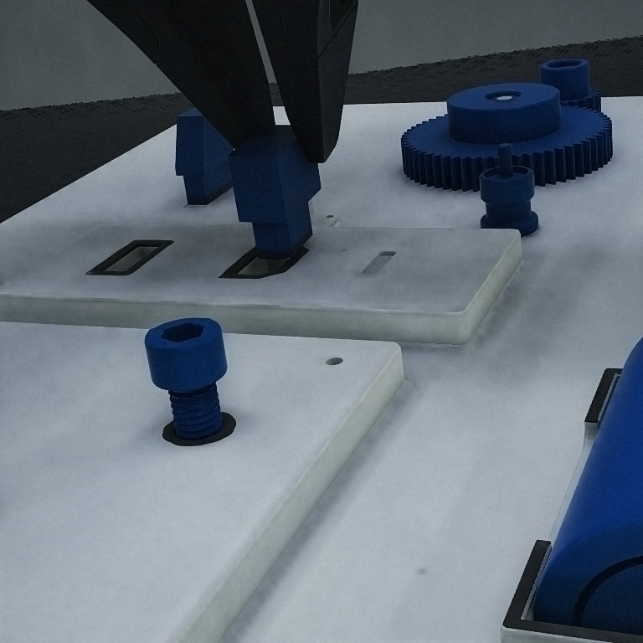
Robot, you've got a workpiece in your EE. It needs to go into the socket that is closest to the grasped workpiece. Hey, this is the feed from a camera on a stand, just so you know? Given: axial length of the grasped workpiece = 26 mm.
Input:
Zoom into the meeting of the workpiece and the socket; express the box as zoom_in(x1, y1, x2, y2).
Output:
zoom_in(170, 120, 380, 330)
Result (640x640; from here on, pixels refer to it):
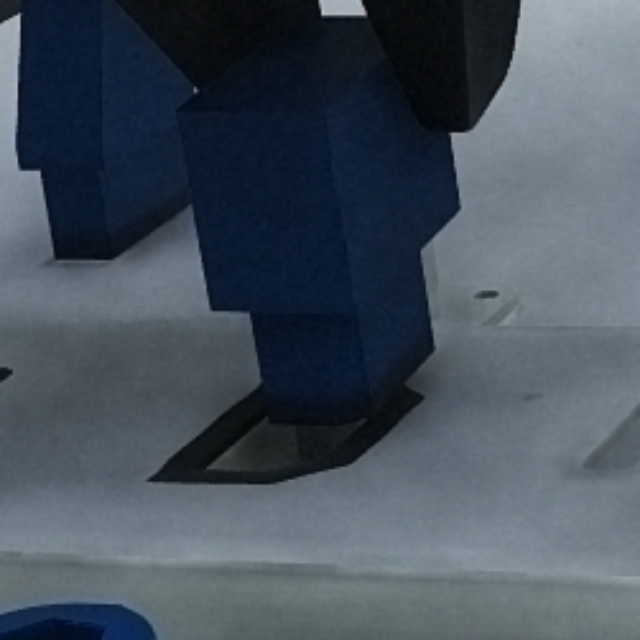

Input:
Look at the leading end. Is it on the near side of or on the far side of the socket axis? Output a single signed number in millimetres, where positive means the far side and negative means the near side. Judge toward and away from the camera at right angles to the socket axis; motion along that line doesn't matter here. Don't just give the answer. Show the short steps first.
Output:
Leading end at [358, 381], socket at [298, 427]
Gap along the axis ≈ 2.1 mm
Pushed straight in, it lands at [361, 406]
Its miss has a component of 12.0 px to the far side
Scale that way ≈ 4.28 px/mm
Offset = 12.0 / 4.28 = 2.8 mm
=> 2.8

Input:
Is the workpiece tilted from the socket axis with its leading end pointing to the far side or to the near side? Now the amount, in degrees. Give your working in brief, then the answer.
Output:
If it were straight, the workpiece would be seen about 71° from end-on
It's seen about 68° from end-on
Its rear end leans 71 - 68 = 3° to the near side, so its leading end points to the far side
=> 3 degrees to the far side

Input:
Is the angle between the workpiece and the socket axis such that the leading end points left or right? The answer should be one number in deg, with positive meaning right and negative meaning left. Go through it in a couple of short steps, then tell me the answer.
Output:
Leading end at [358, 381]
20 mm back along its center line: [318, 137]
If it were straight, that would be at [323, 131]
The difference has a component of 5.8 px left
At about 13.3 px/mm, that's 5.8 / 13.3 = 0.4 mm
Its rear end leans asin(0.4 / 20) = 1° that way, so its leading end points right
=> 1
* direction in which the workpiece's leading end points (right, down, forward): [0.13, 0.89, 0.44]
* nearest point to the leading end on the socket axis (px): [294, 401]
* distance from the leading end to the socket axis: 5.8 mm
